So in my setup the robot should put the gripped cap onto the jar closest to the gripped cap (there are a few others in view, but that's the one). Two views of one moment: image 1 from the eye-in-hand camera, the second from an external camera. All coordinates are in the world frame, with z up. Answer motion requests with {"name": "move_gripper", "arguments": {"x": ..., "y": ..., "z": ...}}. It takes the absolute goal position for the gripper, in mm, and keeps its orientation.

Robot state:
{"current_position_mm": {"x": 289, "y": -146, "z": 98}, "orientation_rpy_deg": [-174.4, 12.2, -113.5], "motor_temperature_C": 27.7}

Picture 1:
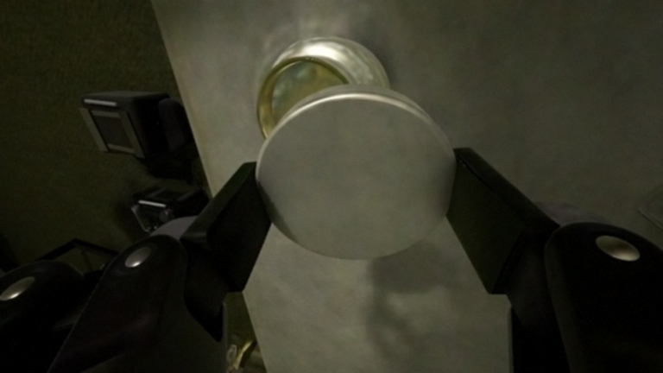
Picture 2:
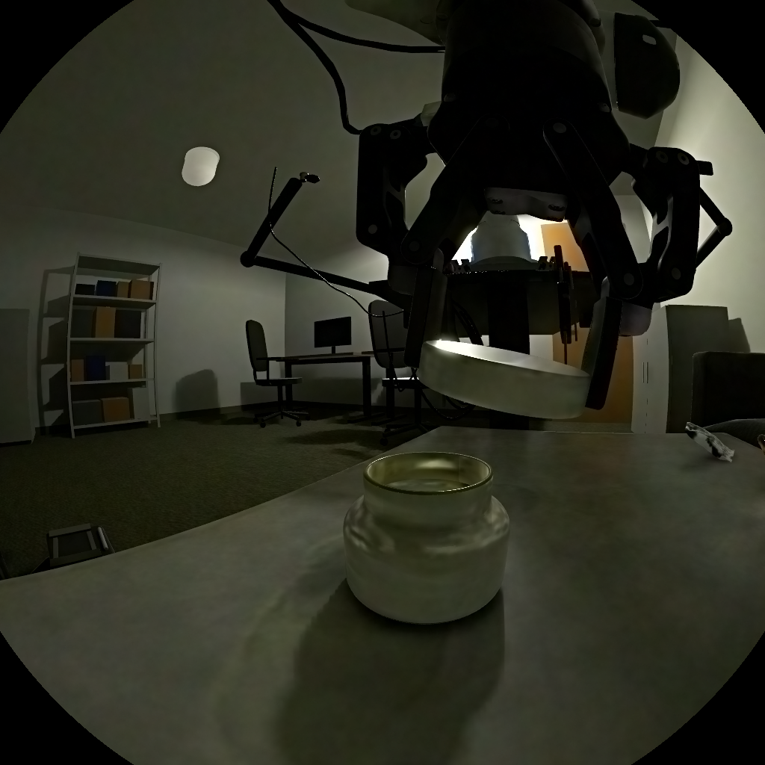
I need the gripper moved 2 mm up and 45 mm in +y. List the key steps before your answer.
Now at {"x": 289, "y": -146, "z": 98}
Move by {"x": 0, "y": 45, "z": 2}
x: 289 + 0 = 289
y: -146 + 45 = -101
z: 98 + 2 = 100
Answer: {"name": "move_gripper", "arguments": {"x": 289, "y": -101, "z": 100}}
